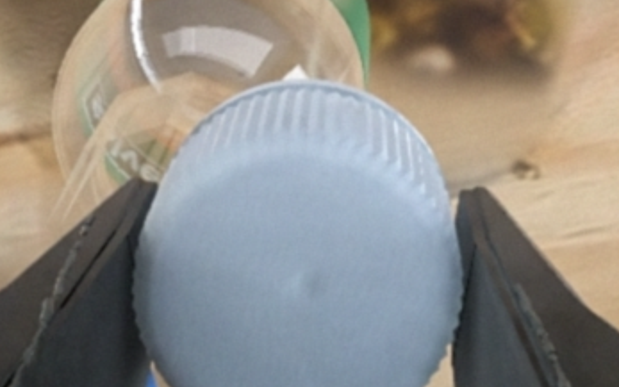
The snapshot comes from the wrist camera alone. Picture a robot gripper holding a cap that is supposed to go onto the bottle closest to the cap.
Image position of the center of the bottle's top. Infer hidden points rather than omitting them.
(161, 233)

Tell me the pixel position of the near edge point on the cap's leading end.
(341, 82)

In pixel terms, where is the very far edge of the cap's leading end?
(268, 353)

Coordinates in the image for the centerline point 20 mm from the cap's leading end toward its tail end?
(297, 285)

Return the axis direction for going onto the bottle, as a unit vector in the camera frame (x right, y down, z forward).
[0.01, -0.24, 0.97]

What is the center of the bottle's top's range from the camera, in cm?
16.4 cm

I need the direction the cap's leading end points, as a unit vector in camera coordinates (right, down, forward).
[-0.01, -0.16, 0.99]

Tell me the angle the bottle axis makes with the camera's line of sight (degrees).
25°

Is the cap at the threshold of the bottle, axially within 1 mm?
No

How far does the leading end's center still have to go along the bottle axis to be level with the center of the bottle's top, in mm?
6.8 mm

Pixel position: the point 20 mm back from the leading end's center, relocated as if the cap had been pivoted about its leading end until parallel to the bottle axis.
(293, 302)

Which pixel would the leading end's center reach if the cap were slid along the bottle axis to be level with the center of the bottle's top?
(307, 196)

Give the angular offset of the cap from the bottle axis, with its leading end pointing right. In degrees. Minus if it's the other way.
0

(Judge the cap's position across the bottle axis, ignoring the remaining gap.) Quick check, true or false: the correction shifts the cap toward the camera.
False

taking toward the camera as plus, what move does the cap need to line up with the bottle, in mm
-8.8 mm

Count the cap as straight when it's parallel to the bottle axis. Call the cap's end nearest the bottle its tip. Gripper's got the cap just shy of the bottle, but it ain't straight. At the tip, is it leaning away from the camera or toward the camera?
Away

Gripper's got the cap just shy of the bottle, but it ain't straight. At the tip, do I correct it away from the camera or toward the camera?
Toward

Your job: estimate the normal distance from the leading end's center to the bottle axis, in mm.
17.5 mm
